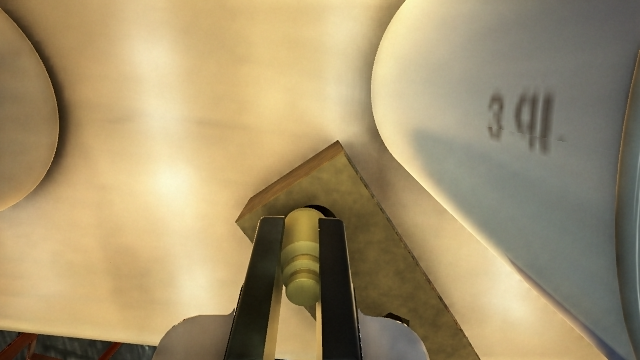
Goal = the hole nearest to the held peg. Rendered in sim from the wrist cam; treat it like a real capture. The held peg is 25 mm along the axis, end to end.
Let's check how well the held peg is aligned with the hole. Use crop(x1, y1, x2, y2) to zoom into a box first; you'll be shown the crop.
crop(200, 130, 380, 310)
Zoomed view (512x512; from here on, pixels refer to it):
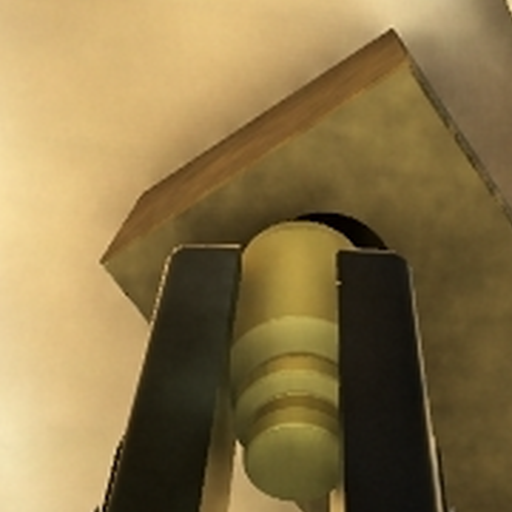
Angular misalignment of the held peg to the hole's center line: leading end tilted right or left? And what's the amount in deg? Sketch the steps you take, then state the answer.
Leading end at (301, 272)
20 mm back along its center line: (294, 413)
If it were straight, that would be at (293, 376)
The difference has a component of 2.7 px right
At about 12.21 px/mm, that's 2.7 / 12.21 = 0.2 mm
Its rear end leans asin(0.2 / 20) = 1° that way, so its leading end points left
So: left, 1°
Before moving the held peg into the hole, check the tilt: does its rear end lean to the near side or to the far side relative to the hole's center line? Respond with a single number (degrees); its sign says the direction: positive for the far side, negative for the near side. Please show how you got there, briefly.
If it were straight, the held peg would be seen about 25° from end-on
It's seen about 35° from end-on
Its rear end leans 35 - 25 = 10° to the far side, so its leading end points to the near side
So: 10
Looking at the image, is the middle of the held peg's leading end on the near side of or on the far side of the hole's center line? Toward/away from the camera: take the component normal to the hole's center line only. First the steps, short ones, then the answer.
Leading end at (301, 272), hole at (325, 280)
Gap along the axis ≈ 3.1 mm
Pushed straight in, it lands at (302, 260)
Its miss has a component of 19.0 px to the near side
Scale that way ≈ 8.59 px/mm
Offset = 19.0 / 8.59 = 2.2 mm
So: near side
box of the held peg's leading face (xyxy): [236, 217, 366, 324]
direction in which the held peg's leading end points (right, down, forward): [-0.01, -0.45, 0.89]
